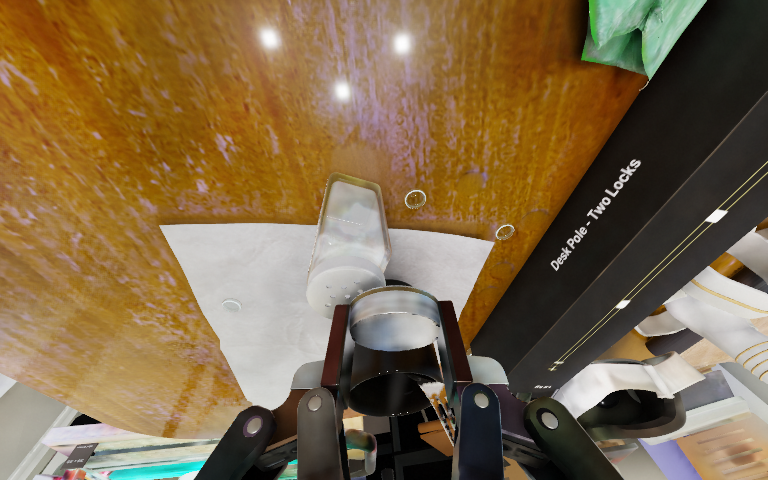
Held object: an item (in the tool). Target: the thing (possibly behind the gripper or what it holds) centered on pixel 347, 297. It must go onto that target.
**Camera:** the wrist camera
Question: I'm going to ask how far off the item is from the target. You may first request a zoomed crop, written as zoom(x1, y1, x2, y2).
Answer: zoom(190, 120, 500, 430)
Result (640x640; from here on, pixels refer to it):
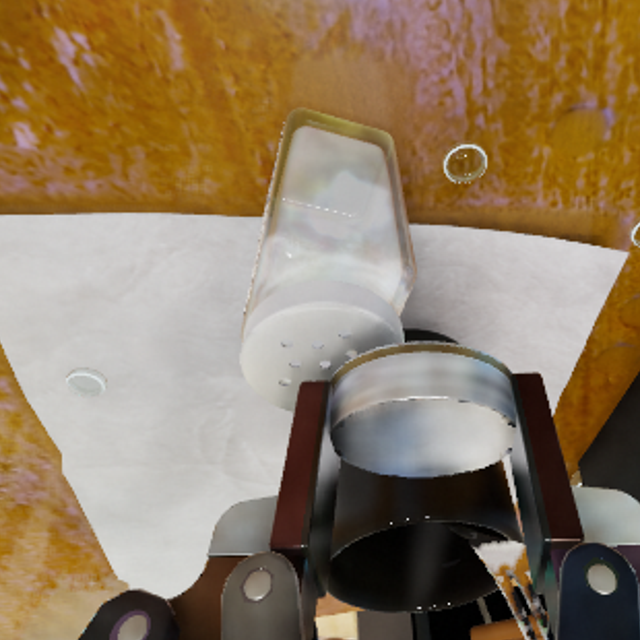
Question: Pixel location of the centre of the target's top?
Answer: [324, 367]
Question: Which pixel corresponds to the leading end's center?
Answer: [422, 391]
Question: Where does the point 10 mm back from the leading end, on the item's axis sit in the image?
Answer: [423, 432]
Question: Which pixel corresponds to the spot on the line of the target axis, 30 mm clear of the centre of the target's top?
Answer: [321, 481]
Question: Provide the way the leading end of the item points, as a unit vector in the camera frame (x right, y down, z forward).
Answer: [-0.01, -0.74, 0.68]
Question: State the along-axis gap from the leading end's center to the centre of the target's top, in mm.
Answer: 9
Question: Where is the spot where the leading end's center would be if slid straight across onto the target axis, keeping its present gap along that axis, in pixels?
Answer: [323, 396]
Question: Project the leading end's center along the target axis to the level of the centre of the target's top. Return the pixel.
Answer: [417, 362]
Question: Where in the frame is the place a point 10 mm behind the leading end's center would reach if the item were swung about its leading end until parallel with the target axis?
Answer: [427, 427]
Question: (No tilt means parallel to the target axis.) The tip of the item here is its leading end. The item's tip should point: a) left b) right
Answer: a
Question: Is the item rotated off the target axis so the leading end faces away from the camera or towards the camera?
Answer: towards
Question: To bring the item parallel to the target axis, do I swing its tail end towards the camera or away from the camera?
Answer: towards
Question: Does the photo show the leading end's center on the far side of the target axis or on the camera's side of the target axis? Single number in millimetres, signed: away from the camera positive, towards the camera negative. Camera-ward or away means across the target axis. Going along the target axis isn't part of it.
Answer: 1
